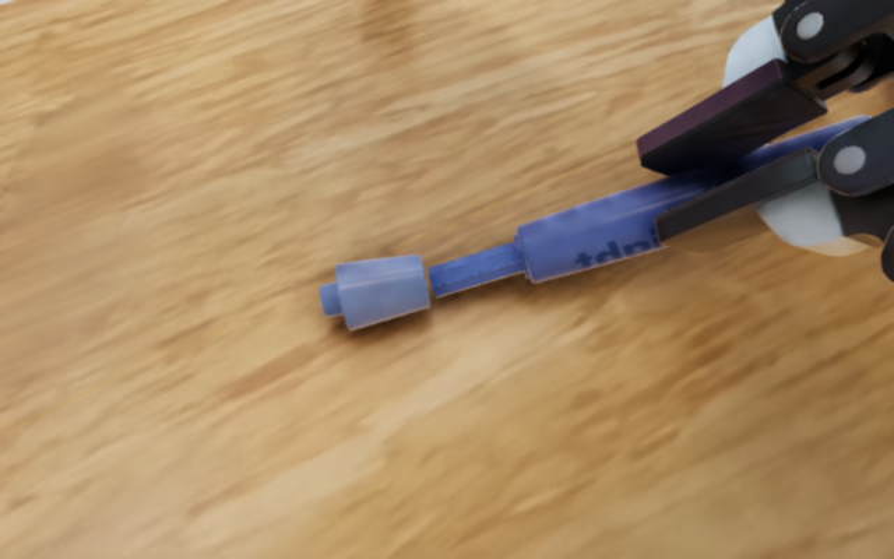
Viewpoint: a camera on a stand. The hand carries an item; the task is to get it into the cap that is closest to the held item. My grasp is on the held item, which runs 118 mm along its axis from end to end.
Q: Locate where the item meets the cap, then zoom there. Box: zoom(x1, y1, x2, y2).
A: zoom(400, 210, 540, 350)
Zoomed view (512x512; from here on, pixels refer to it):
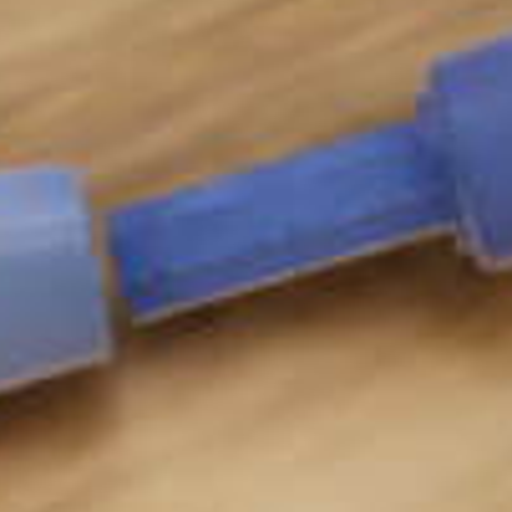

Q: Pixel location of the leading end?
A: (121, 268)

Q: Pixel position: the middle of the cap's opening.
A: (92, 259)

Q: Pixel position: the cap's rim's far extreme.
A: (89, 260)

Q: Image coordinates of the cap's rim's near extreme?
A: (95, 258)

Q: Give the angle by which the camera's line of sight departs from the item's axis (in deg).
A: 82

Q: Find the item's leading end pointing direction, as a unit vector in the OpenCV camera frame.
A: [-0.95, 0.29, 0.11]

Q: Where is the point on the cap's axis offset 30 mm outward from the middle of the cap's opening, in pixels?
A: (478, 178)

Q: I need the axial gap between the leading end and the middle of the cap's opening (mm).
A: 2.1

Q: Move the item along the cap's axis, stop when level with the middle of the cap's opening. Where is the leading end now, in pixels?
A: (94, 274)

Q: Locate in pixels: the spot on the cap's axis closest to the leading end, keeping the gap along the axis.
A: (120, 253)

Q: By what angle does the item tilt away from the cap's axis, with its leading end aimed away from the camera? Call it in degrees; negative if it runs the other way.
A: 10

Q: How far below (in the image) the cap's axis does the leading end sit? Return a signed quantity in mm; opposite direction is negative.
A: 1.1

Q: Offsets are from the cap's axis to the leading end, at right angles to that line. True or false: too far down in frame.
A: True

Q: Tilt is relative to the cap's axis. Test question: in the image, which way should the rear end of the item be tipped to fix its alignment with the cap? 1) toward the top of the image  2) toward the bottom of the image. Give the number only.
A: 2

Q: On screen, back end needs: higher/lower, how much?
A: Lower, 5°
